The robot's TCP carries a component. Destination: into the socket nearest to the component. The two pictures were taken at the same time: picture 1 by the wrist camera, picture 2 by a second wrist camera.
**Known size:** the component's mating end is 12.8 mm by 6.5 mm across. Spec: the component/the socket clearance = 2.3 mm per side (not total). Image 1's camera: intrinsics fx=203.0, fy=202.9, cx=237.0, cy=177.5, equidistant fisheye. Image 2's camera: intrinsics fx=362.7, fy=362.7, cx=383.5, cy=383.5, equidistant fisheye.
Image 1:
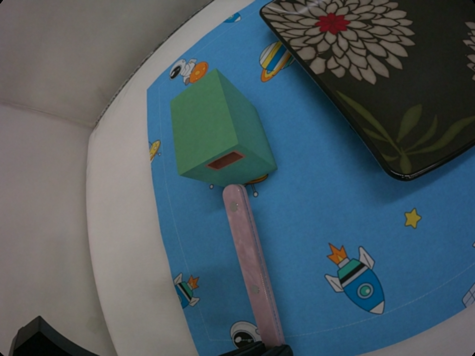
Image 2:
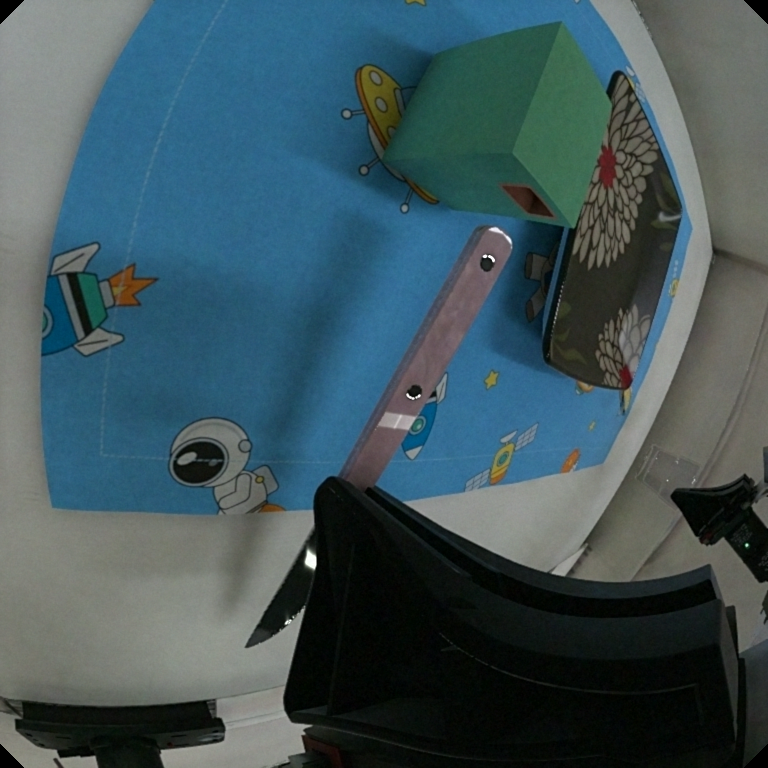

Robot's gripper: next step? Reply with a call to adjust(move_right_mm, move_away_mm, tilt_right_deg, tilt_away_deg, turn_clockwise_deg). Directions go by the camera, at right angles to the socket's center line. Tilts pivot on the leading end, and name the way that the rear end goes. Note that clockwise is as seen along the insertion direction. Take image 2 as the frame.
adjust(5.4, -1.5, 6, -1, 13)
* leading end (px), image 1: [232, 185]
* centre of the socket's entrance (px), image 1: [225, 161]
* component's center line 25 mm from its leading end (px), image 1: [243, 229]
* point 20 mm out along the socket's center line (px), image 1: [234, 196]
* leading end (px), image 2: [499, 229]
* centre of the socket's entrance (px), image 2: [528, 201]
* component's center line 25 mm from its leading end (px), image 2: [461, 297]
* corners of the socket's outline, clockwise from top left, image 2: [500, 185], [530, 187], [555, 217], [527, 213]
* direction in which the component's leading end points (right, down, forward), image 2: [0.47, -0.85, -0.25]
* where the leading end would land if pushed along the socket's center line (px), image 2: [512, 196]
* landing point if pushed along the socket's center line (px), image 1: [227, 164]
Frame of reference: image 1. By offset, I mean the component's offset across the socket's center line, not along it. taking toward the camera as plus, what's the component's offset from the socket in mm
-5.5 mm
